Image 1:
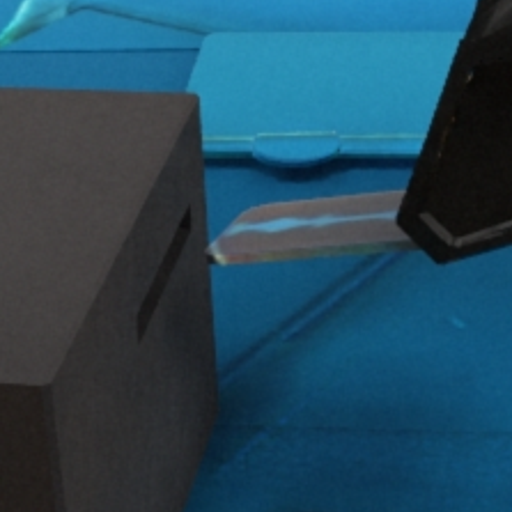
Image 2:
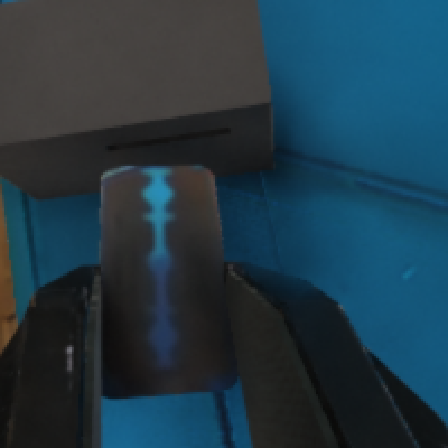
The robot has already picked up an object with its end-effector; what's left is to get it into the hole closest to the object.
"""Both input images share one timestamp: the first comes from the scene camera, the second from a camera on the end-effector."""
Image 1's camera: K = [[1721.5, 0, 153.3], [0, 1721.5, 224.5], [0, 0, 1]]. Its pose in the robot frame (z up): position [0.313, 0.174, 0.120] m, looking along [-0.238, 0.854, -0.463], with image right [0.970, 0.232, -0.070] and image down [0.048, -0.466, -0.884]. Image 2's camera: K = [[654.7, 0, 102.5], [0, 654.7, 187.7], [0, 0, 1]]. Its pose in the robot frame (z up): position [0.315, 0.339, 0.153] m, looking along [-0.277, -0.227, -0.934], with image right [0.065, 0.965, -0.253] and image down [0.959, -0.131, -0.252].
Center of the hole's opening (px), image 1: [165, 270]
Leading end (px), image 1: [223, 234]
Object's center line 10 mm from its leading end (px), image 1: [321, 225]
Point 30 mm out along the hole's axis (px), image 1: [461, 286]
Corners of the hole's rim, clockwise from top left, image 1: [189, 202], [191, 228], [138, 345], [136, 317]
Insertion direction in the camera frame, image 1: [-0.97, -0.05, 0.24]
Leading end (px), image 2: [157, 165]
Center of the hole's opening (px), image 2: [167, 139]
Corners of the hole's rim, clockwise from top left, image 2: [104, 146], [229, 127], [230, 133], [108, 151]
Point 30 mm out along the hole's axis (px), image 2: [182, 295]
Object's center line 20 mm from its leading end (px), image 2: [161, 270]
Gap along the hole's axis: 6.7 mm
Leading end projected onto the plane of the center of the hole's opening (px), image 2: [154, 131]
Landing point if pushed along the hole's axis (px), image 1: [158, 231]
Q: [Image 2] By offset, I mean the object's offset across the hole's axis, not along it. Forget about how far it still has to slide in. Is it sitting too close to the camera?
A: Yes
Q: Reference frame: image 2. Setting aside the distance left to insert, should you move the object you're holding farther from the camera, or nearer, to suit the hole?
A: Farther
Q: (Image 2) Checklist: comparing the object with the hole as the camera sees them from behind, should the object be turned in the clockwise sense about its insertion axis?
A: No
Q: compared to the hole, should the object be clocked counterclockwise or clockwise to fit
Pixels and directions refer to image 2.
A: counterclockwise
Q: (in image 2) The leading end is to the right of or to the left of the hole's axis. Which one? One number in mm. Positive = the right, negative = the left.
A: -2.3
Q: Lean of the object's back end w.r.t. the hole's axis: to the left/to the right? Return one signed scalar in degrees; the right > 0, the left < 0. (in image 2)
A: -2.9
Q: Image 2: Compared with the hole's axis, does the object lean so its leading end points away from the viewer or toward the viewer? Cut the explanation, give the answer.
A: Away
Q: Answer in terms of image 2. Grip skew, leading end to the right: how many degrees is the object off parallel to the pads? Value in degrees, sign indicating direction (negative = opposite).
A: +1.5
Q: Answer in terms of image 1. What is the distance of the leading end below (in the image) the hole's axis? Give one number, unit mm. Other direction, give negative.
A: -3.9
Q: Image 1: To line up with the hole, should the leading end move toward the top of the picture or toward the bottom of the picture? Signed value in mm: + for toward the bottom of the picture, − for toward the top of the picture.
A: +3.9
